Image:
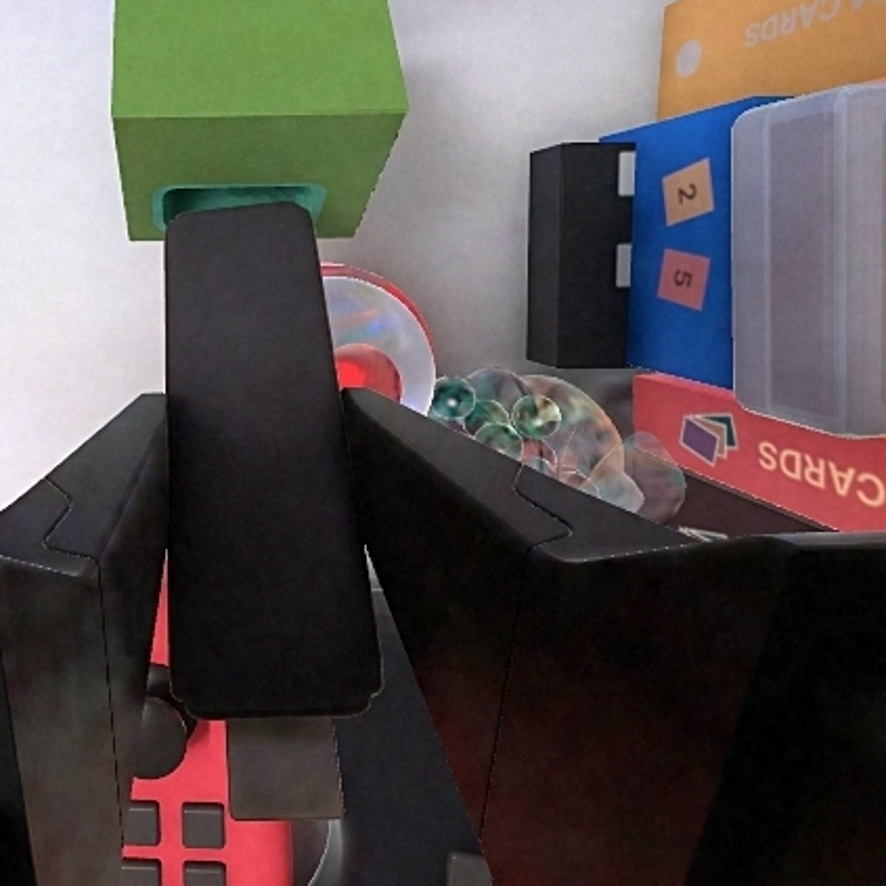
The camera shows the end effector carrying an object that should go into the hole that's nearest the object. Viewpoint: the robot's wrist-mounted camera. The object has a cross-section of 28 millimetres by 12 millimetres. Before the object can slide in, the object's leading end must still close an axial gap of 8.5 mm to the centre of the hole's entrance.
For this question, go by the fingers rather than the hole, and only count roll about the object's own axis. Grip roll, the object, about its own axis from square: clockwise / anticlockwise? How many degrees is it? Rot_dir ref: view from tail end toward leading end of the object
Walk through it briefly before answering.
Across its leading end, its midline runs from (177, 225) to (298, 212)
Square in the fingers, that would run from (176, 221) to (298, 217)
So it's rolled about 7° anticlockwise
So: anticlockwise, 7°
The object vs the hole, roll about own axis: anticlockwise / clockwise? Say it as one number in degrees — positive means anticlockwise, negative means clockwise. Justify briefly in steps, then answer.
Across its leading end, its midline runs from (177, 225) to (298, 212)
Matched to the hole, that would run from (176, 220) to (297, 218)
So it's rolled about 8° anticlockwise
So: 8
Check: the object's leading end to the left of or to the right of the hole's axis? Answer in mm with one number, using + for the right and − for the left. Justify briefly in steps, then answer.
Leading end at (237, 219), hole at (237, 208)
Gap along the axis ≈ 8.5 mm
Pushed straight in, it lands at (235, 183)
Its miss has a component of 0.7 px to the left
Scale that way ≈ 4.89 px/mm
Offset = 0.7 / 4.89 = 0.1 mm
So: -0.1
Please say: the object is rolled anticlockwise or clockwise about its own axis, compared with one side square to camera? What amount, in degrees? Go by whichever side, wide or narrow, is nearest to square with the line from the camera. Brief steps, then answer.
Across its leading end, its midline runs from (177, 225) to (298, 212)
Square to the camera, that would run from (177, 224) to (298, 213)
So it's rolled about 1° anticlockwise
So: anticlockwise, 1°
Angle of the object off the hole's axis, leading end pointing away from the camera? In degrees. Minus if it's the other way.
7
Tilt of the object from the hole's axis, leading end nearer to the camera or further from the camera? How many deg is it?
further, 7°
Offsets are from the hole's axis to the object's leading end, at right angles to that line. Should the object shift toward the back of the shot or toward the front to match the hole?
Toward the back
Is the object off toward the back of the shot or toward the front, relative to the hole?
Toward the front
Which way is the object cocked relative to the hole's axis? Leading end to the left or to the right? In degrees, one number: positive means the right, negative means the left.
-1
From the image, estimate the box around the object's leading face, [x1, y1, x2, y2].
[173, 193, 298, 242]
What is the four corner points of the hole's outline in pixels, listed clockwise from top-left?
(161, 188), (318, 185), (306, 227), (163, 229)
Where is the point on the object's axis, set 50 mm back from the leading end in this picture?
(257, 470)
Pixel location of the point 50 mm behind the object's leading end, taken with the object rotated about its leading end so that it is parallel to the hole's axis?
(254, 480)
